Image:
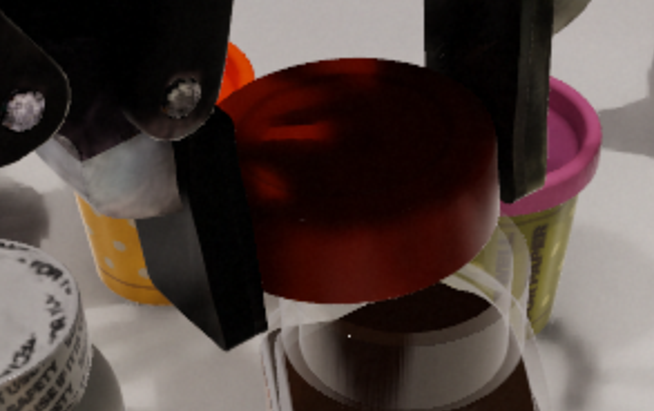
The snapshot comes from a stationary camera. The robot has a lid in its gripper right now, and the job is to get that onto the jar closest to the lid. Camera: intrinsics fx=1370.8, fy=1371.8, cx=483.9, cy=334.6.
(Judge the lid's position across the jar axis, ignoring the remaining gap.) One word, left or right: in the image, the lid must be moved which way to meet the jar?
right
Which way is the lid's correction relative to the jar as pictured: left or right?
Right
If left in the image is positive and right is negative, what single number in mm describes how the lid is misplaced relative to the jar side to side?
+7.7 mm
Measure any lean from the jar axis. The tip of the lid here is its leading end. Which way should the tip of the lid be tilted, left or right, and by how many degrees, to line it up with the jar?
Left, 4 degrees
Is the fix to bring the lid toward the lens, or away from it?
Toward the lens, 5.0 mm.
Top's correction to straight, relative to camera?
3° toward the camera.
